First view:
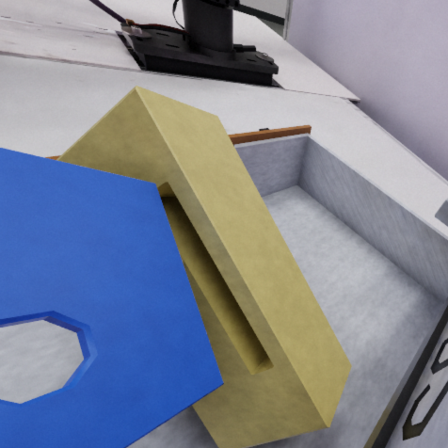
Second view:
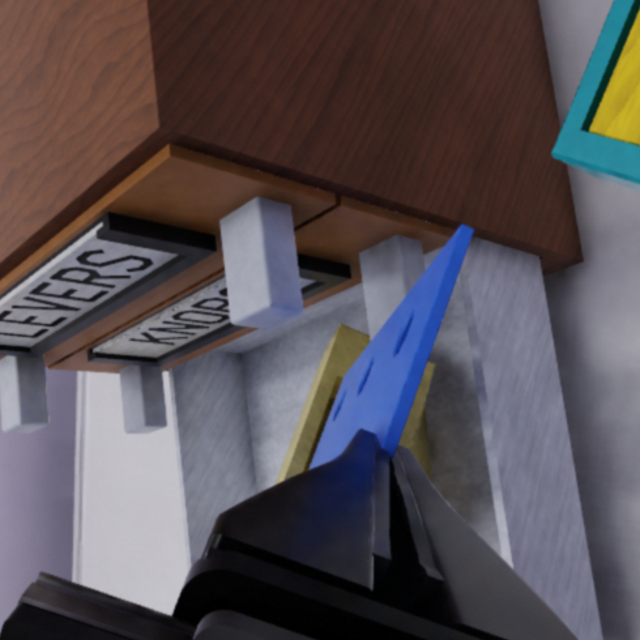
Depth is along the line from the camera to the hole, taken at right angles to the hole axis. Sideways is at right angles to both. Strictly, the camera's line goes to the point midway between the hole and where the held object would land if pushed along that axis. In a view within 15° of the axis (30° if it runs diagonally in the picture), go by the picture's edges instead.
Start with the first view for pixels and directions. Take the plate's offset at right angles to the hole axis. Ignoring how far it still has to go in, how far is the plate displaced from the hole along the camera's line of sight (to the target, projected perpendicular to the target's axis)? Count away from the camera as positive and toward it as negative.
-2 mm

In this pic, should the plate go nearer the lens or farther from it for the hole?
Farther

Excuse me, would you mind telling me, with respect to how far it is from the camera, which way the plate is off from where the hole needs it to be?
Too near the camera

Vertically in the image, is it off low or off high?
High

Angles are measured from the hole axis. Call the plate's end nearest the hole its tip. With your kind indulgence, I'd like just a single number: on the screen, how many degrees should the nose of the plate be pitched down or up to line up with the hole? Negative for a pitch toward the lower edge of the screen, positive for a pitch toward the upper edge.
+13°

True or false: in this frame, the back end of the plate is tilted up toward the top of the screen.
True

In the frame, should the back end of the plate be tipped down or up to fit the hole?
down
